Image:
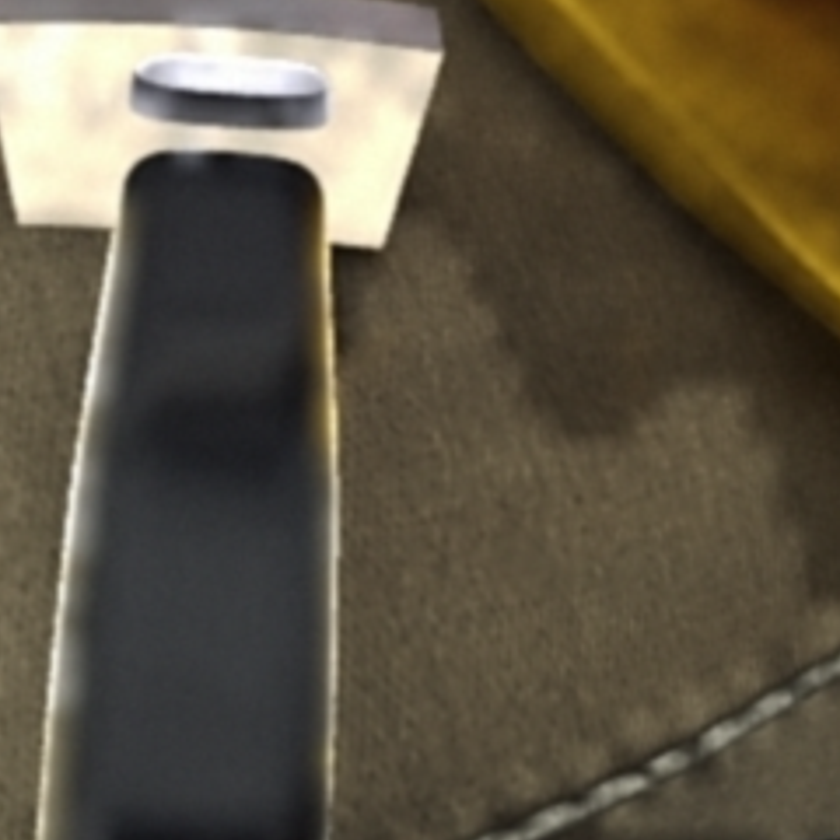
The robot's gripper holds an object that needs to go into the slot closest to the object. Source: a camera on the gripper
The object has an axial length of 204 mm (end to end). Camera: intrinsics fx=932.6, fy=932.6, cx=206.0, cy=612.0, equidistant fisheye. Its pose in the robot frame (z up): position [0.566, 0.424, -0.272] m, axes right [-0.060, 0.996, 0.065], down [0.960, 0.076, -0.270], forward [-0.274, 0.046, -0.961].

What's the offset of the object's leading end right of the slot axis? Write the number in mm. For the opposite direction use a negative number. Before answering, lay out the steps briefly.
Leading end at (225, 172), slot at (231, 94)
Gap along the axis ≈ 17.3 mm
Pushed straight in, it lands at (229, 117)
Its miss has a component of 0.1 px left
Scale that way ≈ 4.58 px/mm
Offset = 0.1 / 4.58 = 0.0 mm
Answer: 0.0
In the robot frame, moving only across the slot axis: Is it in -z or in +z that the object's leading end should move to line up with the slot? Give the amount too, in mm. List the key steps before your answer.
Move right ≈ 0.0 mm, along [0.00, 1.00, 0.04]
Move away from the camera ≈ -7.4 mm, along [0.00, 0.04, -1.00]
z: 0.0 × 0.04 + -7.4 × -1.0 = 7.4 mm
Answer: 7.4 mm +z
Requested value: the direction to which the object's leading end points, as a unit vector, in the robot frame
[-1.00, 0.00, 0.03]
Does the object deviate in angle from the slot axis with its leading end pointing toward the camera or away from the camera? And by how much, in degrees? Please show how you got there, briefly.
If it were straight, the object would be seen about 47° from end-on
It's seen about 49° from end-on
Its back end leans 49 - 47 = 2° away from the camera, so its leading end points toward the camera
Answer: 2 degrees toward
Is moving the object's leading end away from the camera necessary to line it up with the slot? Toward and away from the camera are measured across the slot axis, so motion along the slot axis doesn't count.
no
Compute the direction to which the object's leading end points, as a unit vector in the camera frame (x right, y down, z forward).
[0.06, -0.97, 0.25]
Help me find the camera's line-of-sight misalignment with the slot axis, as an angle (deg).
42
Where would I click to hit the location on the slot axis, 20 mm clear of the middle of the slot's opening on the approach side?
(226, 157)
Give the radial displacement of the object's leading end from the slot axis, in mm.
7.4
